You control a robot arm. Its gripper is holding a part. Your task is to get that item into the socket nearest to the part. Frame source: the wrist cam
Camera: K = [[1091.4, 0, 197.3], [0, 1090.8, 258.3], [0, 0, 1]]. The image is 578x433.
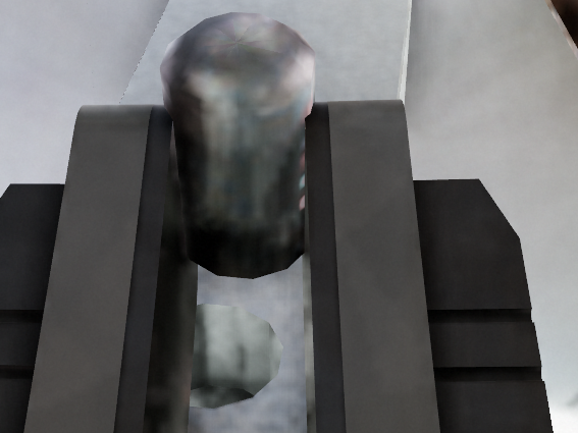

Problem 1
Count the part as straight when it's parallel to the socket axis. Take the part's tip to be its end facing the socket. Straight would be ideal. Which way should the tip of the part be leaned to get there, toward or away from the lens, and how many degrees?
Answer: Toward the lens, 7°
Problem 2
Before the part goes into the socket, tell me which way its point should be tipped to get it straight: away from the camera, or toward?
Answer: Toward
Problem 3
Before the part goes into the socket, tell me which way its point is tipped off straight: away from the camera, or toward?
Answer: Away
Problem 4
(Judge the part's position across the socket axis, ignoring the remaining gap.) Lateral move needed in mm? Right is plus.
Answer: -3.6 mm
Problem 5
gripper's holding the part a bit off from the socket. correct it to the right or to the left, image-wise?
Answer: to the left
